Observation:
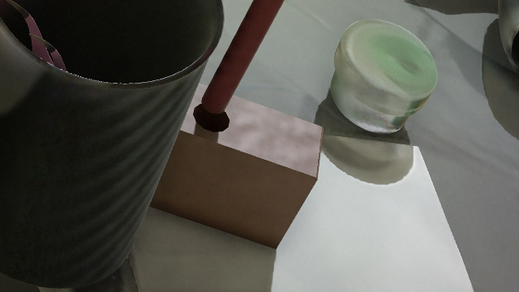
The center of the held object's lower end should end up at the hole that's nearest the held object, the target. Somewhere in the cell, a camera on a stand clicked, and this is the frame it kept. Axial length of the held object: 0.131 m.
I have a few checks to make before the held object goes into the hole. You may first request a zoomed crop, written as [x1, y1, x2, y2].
[150, 40, 270, 160]
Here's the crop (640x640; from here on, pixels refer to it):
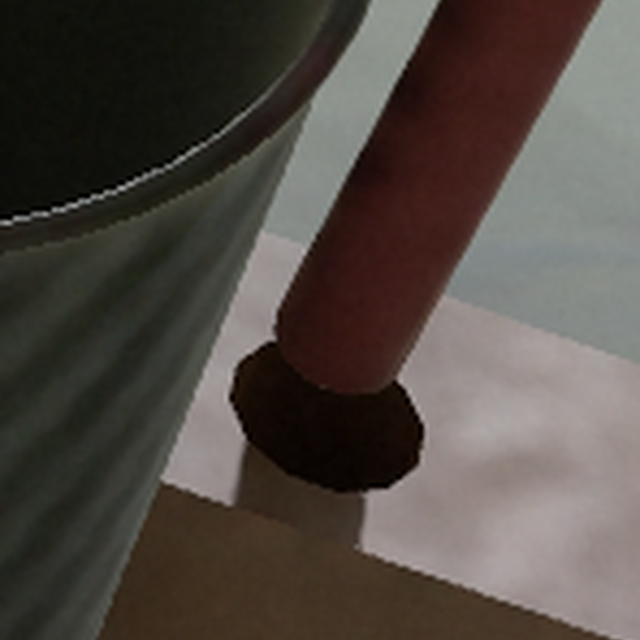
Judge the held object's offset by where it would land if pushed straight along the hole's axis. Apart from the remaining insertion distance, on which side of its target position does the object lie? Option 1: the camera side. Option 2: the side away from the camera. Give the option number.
2
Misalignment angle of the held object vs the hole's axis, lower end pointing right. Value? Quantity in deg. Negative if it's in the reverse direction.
-1
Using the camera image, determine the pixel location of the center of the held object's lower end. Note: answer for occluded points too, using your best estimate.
(331, 353)
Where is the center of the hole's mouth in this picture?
(327, 414)
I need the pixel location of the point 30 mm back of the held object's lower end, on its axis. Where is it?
(501, 35)
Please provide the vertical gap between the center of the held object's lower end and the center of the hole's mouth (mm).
1.2 mm
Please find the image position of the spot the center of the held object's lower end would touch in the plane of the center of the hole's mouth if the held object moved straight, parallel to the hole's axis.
(325, 366)
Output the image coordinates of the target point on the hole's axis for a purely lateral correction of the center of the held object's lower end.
(333, 402)
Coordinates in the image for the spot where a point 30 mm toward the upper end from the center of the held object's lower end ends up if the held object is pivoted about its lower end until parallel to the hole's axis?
(492, 27)
